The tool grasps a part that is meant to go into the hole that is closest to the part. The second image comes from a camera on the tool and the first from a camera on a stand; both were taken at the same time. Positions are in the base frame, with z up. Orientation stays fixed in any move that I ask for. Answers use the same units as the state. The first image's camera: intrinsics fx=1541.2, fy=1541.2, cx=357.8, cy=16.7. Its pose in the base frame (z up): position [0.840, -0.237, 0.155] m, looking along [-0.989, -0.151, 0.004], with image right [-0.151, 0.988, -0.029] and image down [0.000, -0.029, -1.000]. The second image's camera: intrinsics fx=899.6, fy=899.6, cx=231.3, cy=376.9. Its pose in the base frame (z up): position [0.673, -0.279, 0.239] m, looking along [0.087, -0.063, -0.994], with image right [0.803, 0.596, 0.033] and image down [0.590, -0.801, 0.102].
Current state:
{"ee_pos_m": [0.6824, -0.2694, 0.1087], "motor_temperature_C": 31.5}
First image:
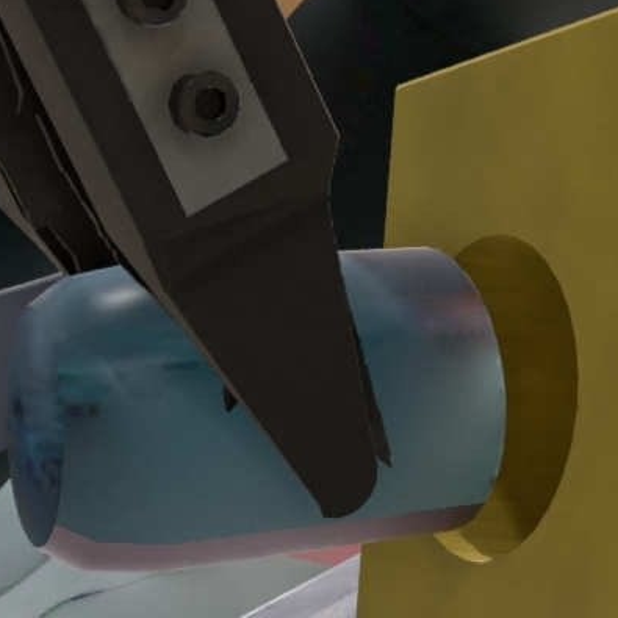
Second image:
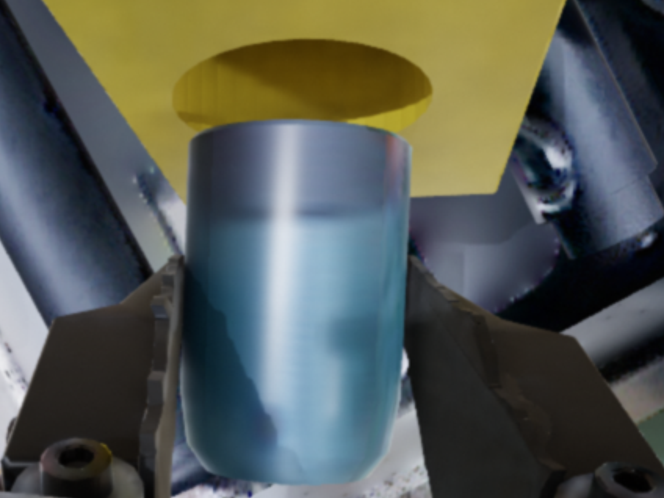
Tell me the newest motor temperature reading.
31.5 C
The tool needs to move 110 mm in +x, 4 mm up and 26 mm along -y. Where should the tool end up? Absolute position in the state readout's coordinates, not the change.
[0.7924, -0.2954, 0.1127]
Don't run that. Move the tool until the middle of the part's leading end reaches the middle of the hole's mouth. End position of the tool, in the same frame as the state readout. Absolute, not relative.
[0.6793, -0.2647, 0.1072]
